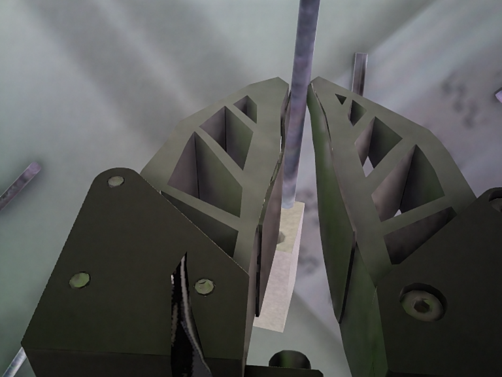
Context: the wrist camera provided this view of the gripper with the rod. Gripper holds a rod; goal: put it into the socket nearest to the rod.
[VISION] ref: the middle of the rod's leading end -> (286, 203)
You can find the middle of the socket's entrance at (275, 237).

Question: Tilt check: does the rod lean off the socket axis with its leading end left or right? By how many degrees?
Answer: Left, 1°
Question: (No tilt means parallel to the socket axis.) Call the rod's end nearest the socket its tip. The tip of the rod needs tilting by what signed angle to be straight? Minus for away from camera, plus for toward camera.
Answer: +4°
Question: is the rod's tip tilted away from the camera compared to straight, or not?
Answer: yes
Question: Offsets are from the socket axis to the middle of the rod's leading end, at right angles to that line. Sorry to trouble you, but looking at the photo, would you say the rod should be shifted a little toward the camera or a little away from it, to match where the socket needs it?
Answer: away
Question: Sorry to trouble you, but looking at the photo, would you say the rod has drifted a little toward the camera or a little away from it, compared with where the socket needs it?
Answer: toward
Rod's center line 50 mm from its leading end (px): (302, 62)
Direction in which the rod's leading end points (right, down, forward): [-0.03, 0.71, 0.70]
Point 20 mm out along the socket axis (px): (279, 192)
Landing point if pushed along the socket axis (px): (282, 243)
